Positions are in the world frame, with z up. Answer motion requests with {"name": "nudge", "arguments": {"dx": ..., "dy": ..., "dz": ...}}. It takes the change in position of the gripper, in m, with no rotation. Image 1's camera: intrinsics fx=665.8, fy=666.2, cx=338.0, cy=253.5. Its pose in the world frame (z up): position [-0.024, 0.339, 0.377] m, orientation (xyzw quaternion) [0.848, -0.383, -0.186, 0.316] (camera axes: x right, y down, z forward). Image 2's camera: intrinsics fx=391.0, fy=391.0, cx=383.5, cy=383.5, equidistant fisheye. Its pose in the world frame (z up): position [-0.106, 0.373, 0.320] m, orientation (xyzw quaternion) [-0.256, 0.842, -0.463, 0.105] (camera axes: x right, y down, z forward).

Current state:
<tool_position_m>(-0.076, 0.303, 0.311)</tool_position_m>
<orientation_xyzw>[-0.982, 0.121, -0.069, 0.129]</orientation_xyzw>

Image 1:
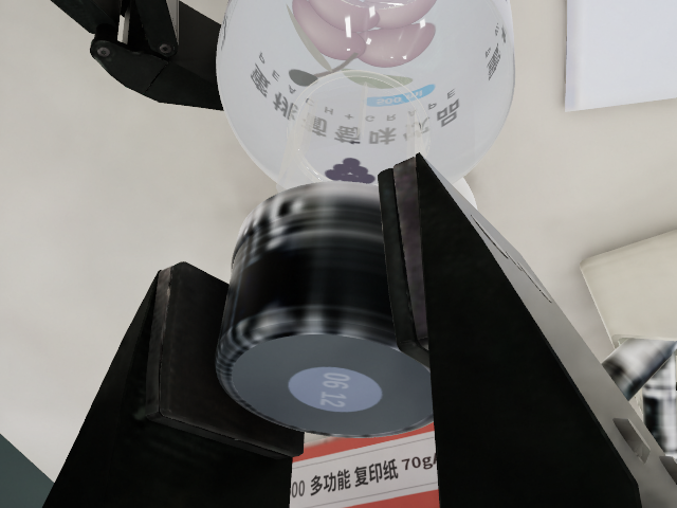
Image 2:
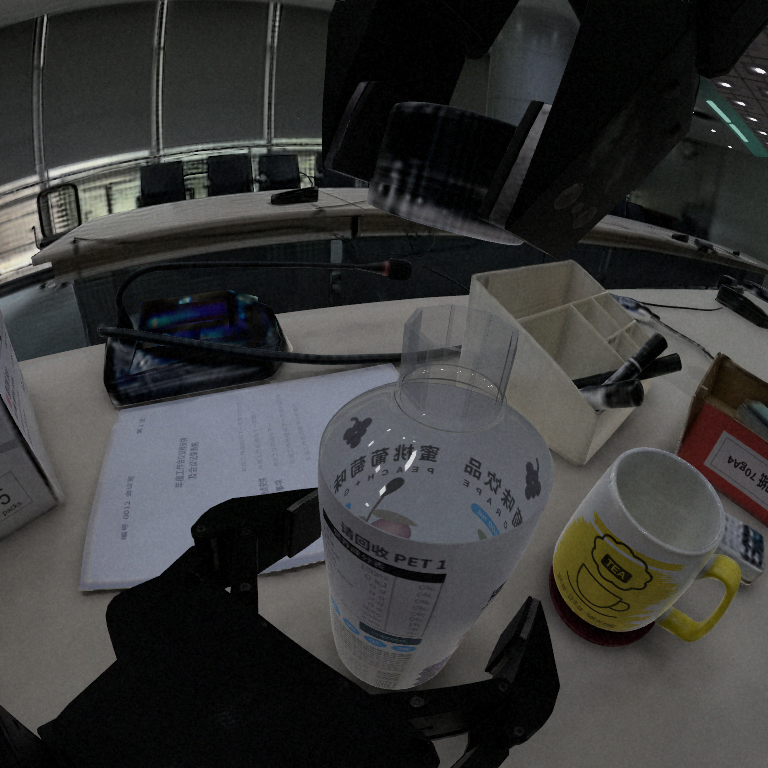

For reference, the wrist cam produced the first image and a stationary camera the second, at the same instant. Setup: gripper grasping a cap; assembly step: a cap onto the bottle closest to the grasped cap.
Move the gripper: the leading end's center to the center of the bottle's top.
{"name": "nudge", "arguments": {"dx": -0.006, "dy": -0.004, "dz": -0.023}}
